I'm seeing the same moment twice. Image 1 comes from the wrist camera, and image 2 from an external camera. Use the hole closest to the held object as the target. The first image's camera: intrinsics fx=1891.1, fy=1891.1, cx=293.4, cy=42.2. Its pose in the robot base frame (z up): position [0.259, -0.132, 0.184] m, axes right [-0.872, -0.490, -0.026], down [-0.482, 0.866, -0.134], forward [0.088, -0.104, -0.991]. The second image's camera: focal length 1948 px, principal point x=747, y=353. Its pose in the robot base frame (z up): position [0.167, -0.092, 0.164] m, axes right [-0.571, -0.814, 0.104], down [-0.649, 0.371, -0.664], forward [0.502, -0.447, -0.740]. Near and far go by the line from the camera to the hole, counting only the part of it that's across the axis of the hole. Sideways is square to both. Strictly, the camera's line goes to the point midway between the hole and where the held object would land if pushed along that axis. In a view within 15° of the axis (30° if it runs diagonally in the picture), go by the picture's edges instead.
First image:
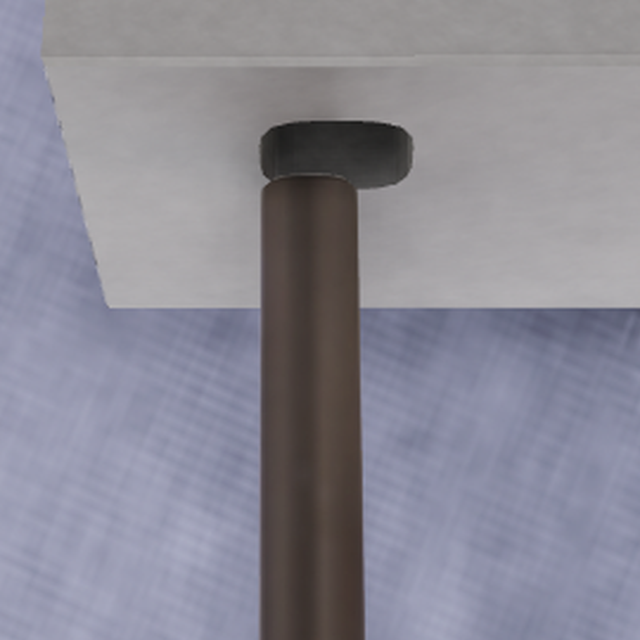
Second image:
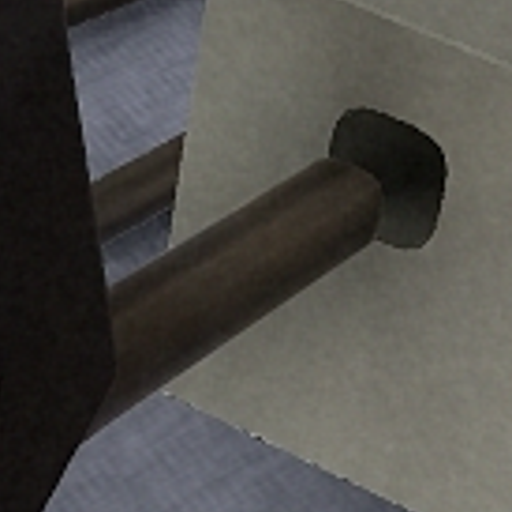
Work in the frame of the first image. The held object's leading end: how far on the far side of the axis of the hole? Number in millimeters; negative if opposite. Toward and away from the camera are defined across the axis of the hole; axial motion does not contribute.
1.9

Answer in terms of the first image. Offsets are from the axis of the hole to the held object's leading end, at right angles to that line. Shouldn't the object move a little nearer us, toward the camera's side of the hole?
Yes

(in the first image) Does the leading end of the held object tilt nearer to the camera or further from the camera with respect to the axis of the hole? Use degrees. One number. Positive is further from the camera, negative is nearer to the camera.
-4

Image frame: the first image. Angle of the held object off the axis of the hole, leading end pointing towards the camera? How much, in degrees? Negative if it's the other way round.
4
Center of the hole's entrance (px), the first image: x=336, y=156
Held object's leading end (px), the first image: x=309, y=188
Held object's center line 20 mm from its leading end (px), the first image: x=310, y=497
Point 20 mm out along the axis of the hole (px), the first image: x=338, y=459
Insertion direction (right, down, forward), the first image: [0.00, -0.87, 0.50]
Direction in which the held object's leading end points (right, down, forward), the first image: [0.00, -0.90, 0.43]
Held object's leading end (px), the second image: x=350, y=198
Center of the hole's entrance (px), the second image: x=384, y=179
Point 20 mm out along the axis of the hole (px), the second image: x=226, y=261
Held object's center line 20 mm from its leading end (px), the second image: x=186, y=303
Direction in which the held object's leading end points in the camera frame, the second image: [0.37, -0.41, 0.83]
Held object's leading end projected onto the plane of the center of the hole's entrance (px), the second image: x=359, y=193
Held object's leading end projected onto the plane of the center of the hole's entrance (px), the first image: x=309, y=169
